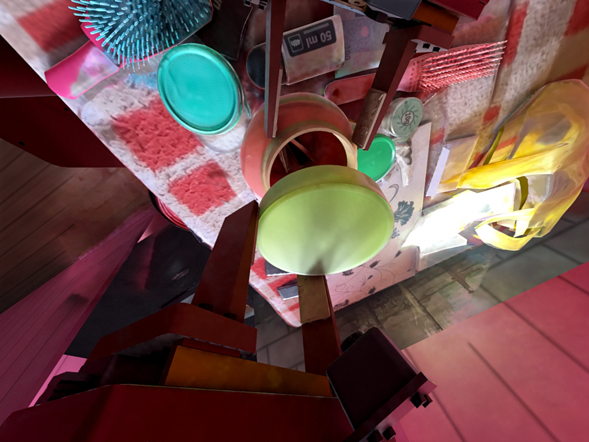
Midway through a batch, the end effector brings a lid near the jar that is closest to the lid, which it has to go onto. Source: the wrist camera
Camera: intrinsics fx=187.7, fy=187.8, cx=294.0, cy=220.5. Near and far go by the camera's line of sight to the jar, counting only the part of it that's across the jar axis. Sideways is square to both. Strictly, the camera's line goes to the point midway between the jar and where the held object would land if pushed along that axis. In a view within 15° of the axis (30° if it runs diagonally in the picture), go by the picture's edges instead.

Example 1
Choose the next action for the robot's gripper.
Tilt the lid's rear end 14.5° right, pivoting on its leading end. Shift the lid 14.5 mm right and 4.3 mm to the near side. Then slide it straight on.
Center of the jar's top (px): [313, 179]
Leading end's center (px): [320, 222]
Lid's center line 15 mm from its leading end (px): [323, 240]
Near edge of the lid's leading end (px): [284, 176]
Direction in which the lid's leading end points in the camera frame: [-0.03, -0.70, 0.71]
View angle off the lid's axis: 45.8°
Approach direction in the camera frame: [-0.23, -0.56, 0.79]
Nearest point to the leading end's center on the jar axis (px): [335, 206]
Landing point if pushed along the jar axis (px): [302, 193]
